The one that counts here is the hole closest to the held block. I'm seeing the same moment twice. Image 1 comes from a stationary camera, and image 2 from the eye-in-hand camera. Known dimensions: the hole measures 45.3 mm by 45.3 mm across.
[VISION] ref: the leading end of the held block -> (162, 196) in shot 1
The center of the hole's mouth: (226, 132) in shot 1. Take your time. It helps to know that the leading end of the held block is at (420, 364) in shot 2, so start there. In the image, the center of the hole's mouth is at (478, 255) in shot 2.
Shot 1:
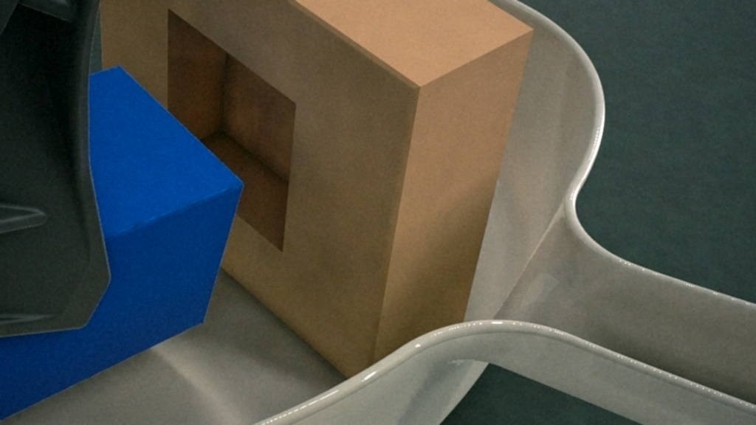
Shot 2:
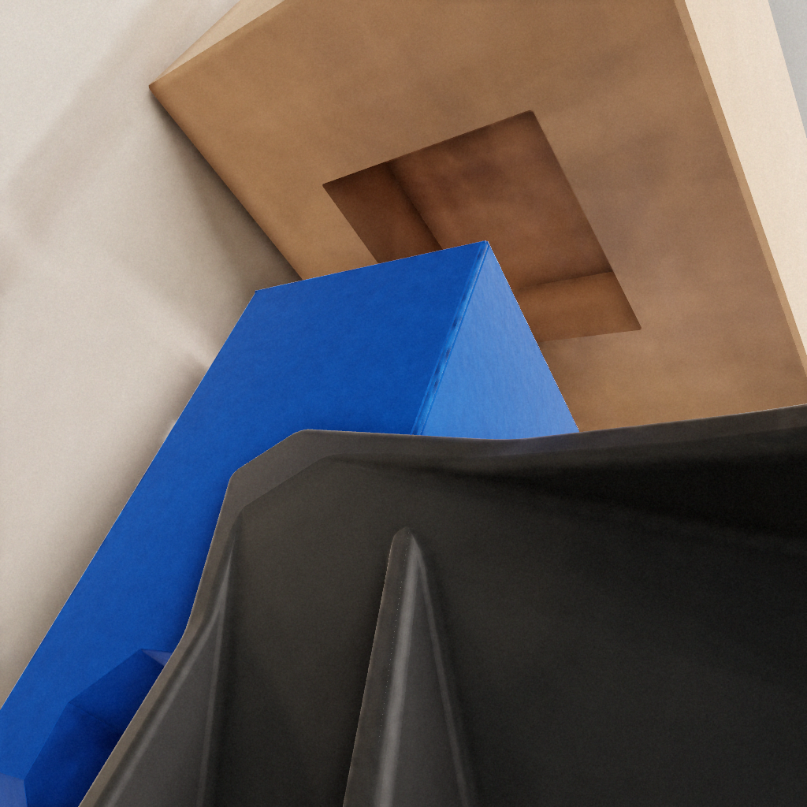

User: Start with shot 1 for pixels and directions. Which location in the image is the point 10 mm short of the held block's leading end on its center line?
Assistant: (126, 209)

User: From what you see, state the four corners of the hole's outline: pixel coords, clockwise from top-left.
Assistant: (167, 7), (296, 103), (282, 252), (167, 155)

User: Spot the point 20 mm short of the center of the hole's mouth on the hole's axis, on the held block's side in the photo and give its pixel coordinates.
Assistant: (157, 164)

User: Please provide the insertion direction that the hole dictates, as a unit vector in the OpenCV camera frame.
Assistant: [0.71, -0.41, 0.57]

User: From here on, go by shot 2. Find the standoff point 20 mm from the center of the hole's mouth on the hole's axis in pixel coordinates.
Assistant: (436, 333)

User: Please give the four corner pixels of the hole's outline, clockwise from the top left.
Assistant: (321, 184), (532, 109), (642, 329), (443, 353)

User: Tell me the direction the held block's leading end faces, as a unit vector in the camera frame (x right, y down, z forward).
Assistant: [0.29, -0.75, 0.59]

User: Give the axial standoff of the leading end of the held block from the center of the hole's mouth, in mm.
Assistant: 22.2

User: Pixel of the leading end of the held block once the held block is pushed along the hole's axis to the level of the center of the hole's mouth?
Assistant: (466, 278)

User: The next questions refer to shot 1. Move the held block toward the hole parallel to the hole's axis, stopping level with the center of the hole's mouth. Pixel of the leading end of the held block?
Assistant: (237, 159)

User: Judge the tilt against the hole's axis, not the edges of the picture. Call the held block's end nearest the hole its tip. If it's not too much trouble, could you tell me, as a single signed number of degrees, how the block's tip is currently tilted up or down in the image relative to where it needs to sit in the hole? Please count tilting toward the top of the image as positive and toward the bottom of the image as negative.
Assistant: -4°

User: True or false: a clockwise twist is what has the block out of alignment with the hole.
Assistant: True

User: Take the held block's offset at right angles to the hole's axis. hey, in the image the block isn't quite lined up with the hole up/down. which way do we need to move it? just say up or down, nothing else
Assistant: up

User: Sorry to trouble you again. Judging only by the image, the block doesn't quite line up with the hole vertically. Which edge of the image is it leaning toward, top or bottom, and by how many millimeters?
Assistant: Bottom, 6.9 mm

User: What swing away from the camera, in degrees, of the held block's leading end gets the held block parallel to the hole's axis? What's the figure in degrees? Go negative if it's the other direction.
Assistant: -6

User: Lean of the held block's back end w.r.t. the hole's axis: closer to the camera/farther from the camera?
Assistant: Closer

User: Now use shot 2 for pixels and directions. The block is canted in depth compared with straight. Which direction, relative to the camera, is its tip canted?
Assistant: Away from the camera

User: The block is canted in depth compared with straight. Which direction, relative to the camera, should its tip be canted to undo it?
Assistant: Toward the camera
